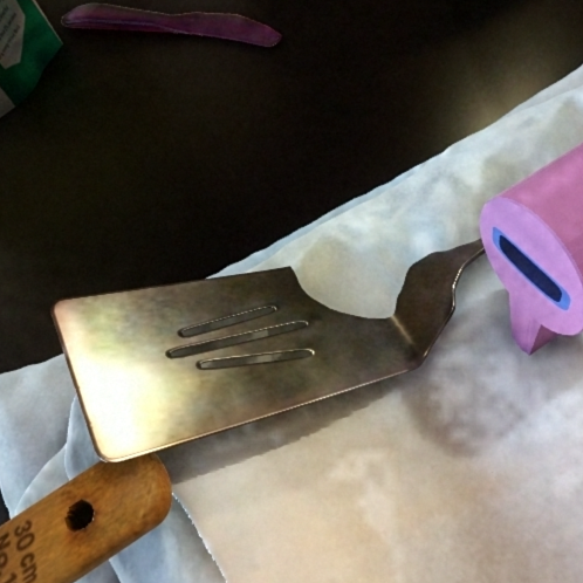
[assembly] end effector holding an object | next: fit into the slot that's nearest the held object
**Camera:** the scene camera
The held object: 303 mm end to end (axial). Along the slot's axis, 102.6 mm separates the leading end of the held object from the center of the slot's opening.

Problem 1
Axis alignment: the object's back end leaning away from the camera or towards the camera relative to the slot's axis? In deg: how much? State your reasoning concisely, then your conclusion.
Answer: If it were straight, the object would be seen about 106° from end-on
It's seen about 108° from end-on
Its back end leans 108 - 106 = 2° away from the camera, so its leading end points towards the camera
Final answer: away, 2°
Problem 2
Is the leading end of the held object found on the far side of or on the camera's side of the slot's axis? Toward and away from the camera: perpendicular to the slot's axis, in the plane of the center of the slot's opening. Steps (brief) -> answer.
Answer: Leading end at [161, 470], slot at [528, 269]
Gap along the axis ≈ 102.6 mm
Pushed straight in, it lands at [502, 254]
Its miss has a component of 13.1 px away from the camera
Scale that way ≈ 1.65 px/mm
Offset = 13.1 / 1.65 = 7.9 mm
Final answer: far side
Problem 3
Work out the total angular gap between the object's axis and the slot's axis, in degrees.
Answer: 2°
